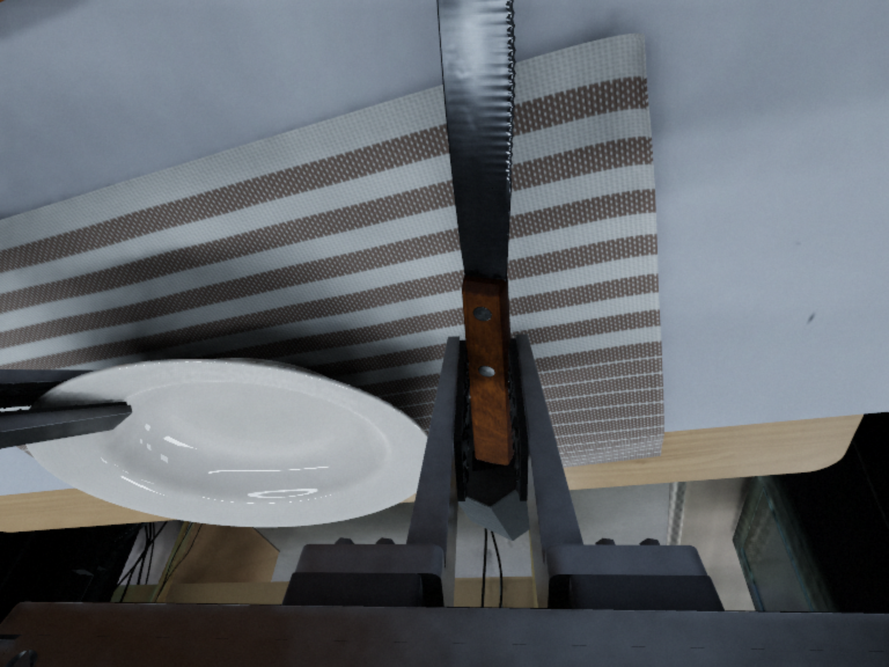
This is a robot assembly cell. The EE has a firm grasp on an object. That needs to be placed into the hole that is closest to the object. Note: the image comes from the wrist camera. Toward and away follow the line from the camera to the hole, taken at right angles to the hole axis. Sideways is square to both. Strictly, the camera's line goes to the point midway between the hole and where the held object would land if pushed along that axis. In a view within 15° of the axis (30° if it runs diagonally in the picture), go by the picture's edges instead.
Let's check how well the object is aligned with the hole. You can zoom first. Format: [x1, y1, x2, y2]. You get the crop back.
[400, 360, 550, 510]
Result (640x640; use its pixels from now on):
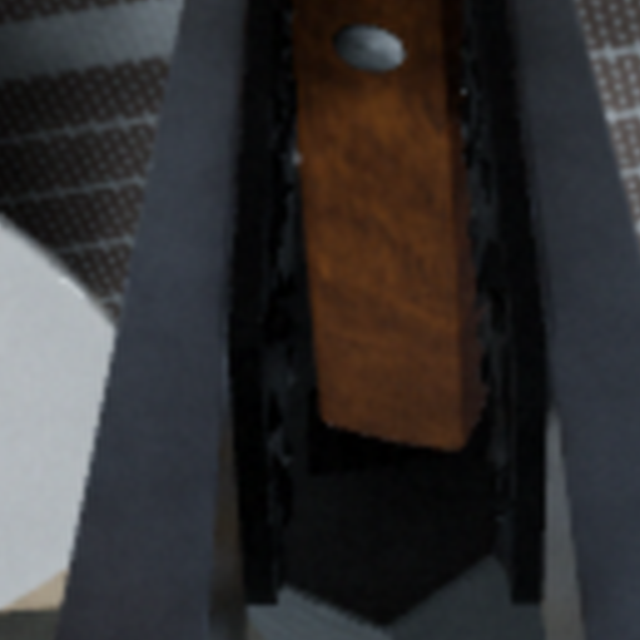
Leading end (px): [407, 404]
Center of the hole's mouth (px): [384, 420]
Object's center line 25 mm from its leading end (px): [399, 259]
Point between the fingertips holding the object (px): [377, 22]
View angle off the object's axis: 32°
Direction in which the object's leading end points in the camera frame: [0.10, 0.70, 0.71]
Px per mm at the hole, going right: 9.7
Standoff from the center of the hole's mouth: 5 mm
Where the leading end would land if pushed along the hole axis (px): [422, 430]
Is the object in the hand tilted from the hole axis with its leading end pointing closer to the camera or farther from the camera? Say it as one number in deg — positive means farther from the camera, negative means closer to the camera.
7
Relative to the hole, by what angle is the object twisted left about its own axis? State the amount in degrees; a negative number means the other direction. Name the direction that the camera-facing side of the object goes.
12
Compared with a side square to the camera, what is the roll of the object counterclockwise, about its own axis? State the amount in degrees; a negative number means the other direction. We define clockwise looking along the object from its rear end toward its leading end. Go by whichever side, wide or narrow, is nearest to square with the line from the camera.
-14
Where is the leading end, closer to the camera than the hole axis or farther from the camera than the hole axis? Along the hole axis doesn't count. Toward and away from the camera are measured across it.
Closer
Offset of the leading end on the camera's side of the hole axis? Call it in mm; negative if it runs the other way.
3
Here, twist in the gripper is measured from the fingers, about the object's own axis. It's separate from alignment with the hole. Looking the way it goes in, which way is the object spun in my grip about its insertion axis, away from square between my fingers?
Clockwise
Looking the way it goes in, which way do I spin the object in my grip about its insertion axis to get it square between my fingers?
Counterclockwise
